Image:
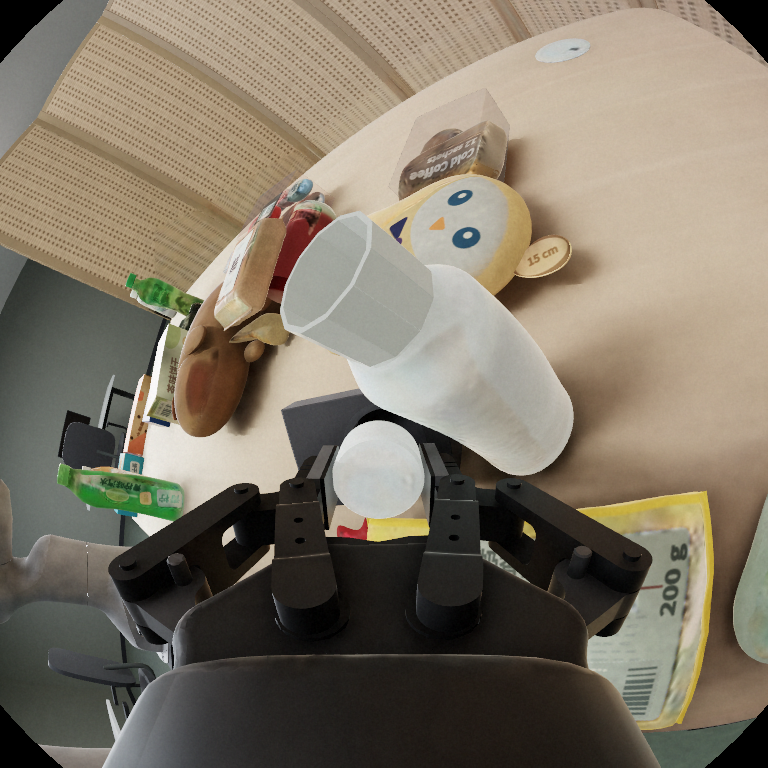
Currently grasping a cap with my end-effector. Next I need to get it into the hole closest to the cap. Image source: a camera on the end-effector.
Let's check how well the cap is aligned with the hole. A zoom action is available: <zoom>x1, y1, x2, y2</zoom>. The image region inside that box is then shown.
<zoom>300, 340, 480, 520</zoom>
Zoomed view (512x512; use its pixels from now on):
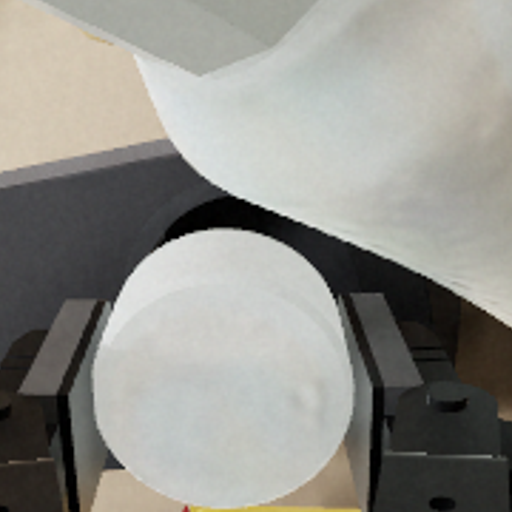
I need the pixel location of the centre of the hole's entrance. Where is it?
[250, 302]
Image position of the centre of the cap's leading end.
[226, 336]
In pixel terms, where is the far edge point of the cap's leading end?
[194, 432]
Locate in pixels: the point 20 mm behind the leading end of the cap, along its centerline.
[222, 387]
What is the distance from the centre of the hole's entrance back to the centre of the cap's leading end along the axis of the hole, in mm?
11 mm
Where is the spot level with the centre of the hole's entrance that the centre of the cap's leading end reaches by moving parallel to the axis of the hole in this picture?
[234, 312]
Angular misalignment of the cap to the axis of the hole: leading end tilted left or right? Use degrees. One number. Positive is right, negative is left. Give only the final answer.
-5.7
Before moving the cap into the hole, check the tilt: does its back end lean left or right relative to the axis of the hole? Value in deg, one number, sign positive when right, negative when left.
5.7
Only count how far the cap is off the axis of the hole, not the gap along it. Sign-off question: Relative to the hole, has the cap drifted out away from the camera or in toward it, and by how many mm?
Out away from the camera, 3 mm
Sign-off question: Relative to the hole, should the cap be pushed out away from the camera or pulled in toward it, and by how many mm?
In toward the camera, 3 mm
